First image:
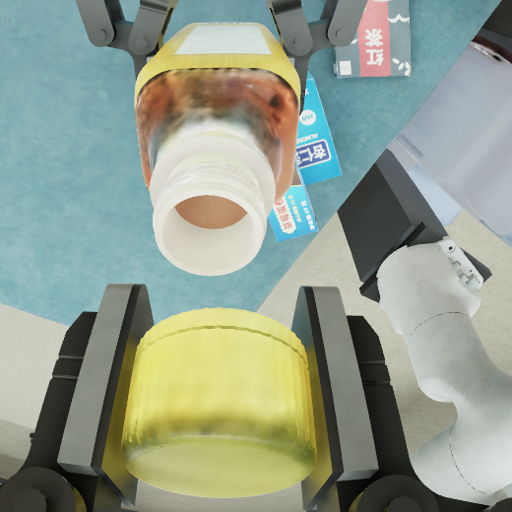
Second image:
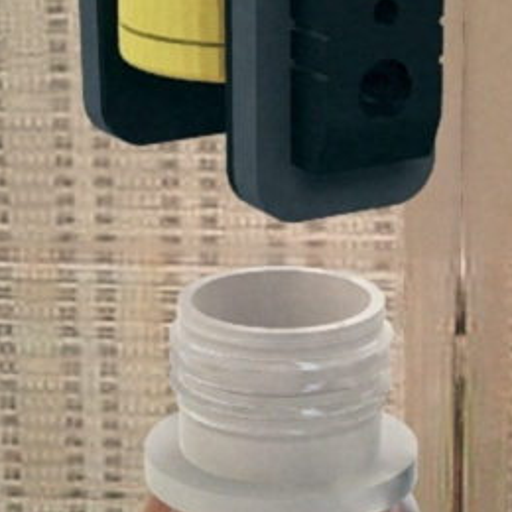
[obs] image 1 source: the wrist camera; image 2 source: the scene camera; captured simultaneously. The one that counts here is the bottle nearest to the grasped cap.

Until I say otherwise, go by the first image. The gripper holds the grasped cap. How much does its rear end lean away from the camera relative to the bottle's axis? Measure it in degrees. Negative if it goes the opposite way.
0
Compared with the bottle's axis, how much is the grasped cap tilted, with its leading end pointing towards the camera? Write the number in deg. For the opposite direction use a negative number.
0
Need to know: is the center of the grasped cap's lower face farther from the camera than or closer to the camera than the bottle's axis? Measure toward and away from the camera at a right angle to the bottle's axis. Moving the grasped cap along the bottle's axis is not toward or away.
farther
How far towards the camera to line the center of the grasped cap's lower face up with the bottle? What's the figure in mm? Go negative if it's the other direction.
5
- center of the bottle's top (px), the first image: x=208, y=235
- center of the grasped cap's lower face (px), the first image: x=221, y=362
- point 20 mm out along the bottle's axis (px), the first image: x=203, y=298
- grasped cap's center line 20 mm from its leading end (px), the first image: x=218, y=467
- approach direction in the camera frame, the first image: [0.02, -0.75, 0.67]
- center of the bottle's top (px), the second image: x=281, y=297
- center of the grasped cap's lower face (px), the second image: x=256, y=53
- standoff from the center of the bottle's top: 31 mm
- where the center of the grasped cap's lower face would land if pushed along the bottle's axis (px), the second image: x=257, y=313
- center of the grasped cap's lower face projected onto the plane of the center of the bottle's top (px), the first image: x=224, y=253
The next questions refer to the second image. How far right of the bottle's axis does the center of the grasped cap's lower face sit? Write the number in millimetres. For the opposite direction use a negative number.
-3
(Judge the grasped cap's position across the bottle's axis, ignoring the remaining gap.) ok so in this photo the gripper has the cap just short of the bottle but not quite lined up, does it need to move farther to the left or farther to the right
farther to the right
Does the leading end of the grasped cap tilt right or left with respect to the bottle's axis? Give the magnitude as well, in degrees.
0°
